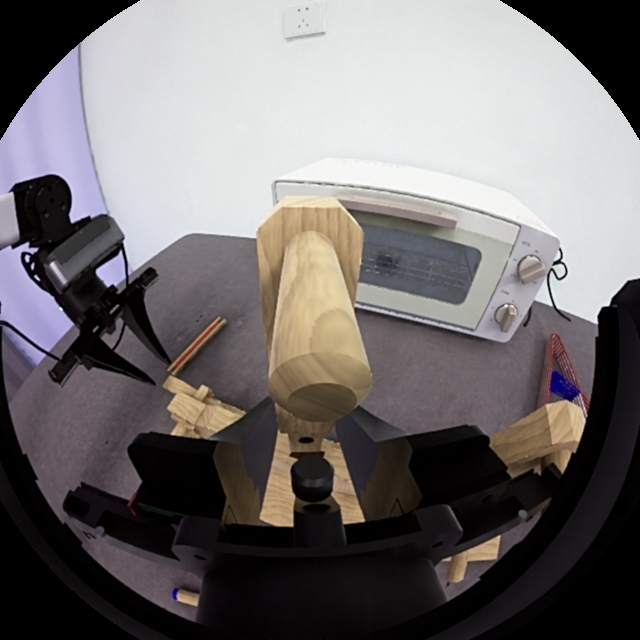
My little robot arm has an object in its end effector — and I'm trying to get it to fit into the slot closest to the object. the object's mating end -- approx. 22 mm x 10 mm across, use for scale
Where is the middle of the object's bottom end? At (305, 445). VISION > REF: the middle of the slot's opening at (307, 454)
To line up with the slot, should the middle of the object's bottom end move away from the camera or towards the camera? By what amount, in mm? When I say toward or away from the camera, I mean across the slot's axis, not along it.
2.7 mm towards
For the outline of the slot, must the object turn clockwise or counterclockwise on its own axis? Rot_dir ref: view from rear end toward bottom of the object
clockwise
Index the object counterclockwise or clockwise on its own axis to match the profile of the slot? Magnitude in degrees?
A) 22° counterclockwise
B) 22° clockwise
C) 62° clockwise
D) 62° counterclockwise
B
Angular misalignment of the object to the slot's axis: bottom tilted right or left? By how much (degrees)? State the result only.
5° left
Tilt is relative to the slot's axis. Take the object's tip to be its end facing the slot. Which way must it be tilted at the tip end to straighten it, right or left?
right
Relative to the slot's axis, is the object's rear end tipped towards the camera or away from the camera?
away
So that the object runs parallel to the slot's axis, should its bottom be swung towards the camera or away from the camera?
away
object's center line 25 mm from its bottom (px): (305, 429)
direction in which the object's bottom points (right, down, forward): [-0.05, 0.80, 0.60]
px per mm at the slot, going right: 1.4
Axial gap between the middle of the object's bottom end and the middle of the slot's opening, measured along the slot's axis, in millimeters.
Unclear at this size: about 4 to 25 mm. A closer look would help.
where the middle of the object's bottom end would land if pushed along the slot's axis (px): (306, 450)
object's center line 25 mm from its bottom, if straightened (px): (303, 433)
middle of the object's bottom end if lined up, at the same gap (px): (306, 449)
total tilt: 8°
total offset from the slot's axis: 2.8 mm
